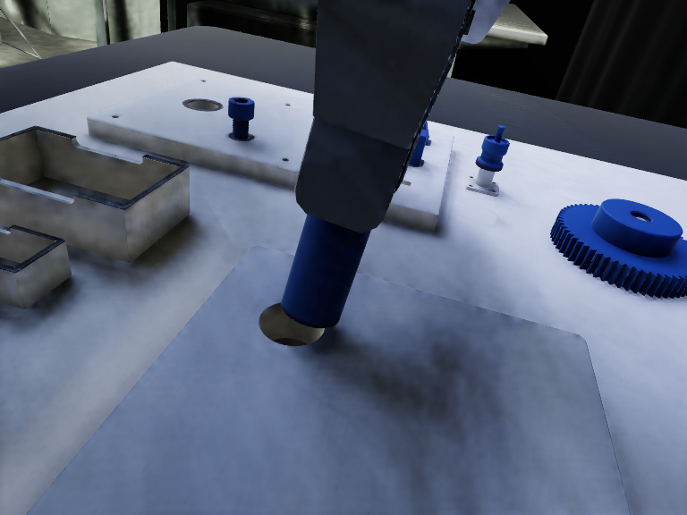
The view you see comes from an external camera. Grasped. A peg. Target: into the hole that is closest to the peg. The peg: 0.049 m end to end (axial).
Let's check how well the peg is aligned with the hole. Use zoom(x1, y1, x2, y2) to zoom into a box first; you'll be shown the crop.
zoom(200, 230, 410, 440)
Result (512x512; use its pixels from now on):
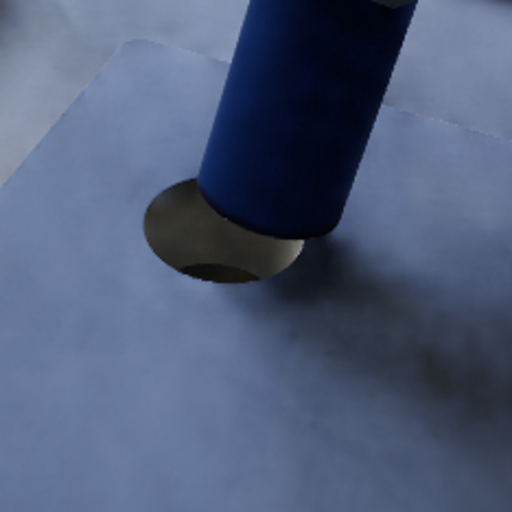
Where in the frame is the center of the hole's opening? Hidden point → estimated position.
(224, 226)
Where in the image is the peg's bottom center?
(268, 200)
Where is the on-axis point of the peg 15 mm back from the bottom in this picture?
(308, 75)
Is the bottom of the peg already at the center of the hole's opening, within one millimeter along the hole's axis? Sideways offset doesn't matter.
no
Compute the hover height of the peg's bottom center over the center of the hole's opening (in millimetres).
5.5
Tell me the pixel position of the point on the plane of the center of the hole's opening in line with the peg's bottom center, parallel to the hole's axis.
(262, 239)
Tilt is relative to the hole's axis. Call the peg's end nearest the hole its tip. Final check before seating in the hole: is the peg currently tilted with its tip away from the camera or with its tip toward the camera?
It is tilted with its tip 10° toward the camera.
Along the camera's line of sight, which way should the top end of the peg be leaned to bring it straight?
Toward the camera
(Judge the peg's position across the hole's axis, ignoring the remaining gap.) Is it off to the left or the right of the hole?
right
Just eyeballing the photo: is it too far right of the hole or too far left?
It's too far right.
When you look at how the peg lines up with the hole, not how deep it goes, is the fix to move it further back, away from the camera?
Yes
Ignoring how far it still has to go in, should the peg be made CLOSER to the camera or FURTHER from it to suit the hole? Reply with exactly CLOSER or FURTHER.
FURTHER
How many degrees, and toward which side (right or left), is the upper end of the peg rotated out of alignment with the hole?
8° to the right
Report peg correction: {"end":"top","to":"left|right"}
{"end":"top","to":"left"}
